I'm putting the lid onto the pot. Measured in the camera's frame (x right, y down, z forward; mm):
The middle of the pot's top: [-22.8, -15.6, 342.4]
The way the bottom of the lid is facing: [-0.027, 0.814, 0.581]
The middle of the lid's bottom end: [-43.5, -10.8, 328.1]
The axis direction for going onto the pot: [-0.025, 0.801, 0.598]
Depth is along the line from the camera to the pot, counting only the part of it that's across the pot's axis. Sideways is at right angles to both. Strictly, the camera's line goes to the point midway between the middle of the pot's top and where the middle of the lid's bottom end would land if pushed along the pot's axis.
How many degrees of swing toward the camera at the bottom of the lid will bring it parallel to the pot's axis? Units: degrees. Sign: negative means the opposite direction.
-1

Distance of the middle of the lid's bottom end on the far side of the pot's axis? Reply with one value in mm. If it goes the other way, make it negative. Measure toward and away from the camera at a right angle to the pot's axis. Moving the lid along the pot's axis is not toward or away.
-12.2

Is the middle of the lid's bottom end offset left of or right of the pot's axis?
Left

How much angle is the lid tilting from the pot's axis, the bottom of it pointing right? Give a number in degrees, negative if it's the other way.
0
